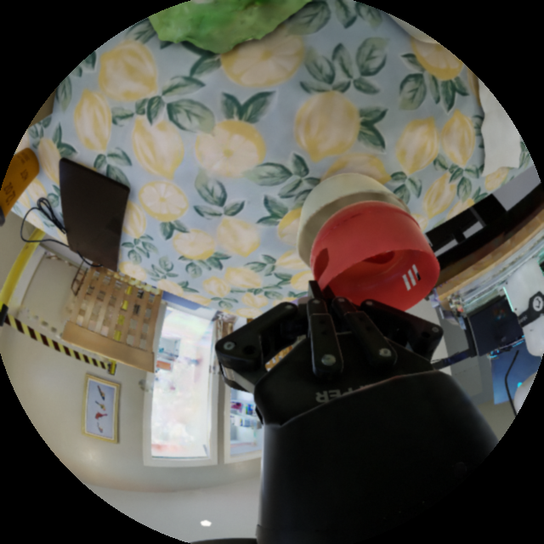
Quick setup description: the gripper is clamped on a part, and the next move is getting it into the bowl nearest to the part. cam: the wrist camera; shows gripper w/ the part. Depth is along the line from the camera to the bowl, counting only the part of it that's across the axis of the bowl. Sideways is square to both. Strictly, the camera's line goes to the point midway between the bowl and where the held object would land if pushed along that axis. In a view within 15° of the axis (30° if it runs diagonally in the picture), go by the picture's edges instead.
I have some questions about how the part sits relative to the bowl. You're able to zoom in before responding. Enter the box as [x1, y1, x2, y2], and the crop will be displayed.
[220, 150, 450, 380]
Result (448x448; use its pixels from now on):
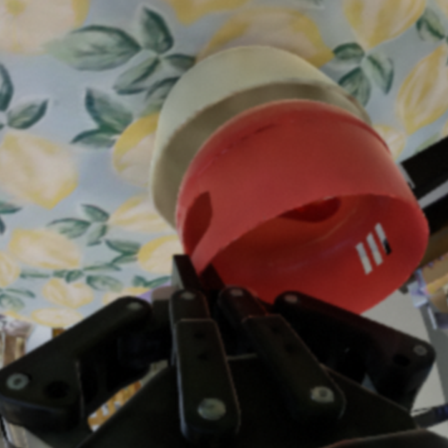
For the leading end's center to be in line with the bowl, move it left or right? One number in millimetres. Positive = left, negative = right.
5.5
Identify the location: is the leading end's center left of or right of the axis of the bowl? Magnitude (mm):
Right, 5.5 mm
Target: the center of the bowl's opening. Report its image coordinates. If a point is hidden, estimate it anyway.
(268, 179)
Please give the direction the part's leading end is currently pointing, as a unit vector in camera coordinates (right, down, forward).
[0.04, -0.78, 0.62]
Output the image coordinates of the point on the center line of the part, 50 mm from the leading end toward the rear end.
(304, 251)
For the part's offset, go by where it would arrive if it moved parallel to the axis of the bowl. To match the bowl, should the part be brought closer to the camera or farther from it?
Farther
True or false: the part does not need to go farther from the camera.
False
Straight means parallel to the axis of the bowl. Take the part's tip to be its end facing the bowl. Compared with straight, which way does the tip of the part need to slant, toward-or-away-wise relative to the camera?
Toward the camera
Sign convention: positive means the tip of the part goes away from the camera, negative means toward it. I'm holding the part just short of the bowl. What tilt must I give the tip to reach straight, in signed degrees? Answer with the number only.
-5
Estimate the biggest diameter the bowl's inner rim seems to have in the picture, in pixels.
224 px
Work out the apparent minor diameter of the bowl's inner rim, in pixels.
148 px
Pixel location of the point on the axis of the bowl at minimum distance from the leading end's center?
(274, 195)
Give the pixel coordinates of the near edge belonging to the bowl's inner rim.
(231, 95)
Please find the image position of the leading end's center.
(278, 179)
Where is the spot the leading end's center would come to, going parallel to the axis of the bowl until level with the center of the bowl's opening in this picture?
(272, 164)
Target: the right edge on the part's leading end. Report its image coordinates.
(362, 146)
